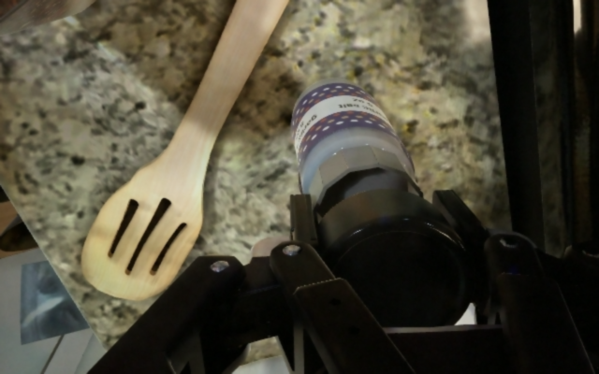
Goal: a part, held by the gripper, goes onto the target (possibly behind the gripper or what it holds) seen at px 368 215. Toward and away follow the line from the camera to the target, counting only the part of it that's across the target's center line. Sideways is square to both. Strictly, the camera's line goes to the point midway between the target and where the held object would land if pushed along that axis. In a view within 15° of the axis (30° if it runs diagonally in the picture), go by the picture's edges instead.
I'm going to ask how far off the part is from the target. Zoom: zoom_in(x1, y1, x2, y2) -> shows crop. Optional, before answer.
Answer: zoom_in(280, 144, 510, 374)
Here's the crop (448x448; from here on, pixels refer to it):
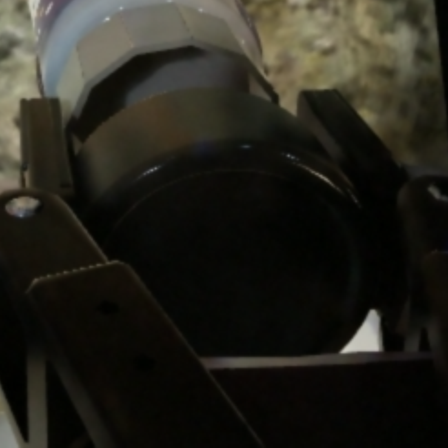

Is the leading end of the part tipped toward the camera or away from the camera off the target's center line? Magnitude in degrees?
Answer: 2.9 degrees away

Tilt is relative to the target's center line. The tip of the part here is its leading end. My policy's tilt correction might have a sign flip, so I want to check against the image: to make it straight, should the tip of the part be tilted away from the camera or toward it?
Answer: The tip should be tilted toward the camera.

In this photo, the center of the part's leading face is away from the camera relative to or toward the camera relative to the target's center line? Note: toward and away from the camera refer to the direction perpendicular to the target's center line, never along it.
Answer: away

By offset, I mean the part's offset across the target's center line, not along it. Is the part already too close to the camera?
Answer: No
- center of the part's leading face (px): (195, 209)
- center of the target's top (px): (173, 140)
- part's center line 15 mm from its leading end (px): (214, 261)
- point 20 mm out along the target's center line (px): (196, 202)
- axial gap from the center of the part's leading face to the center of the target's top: 17.2 mm
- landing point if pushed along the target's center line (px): (175, 155)
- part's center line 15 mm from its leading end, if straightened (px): (215, 265)
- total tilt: 3.0 degrees
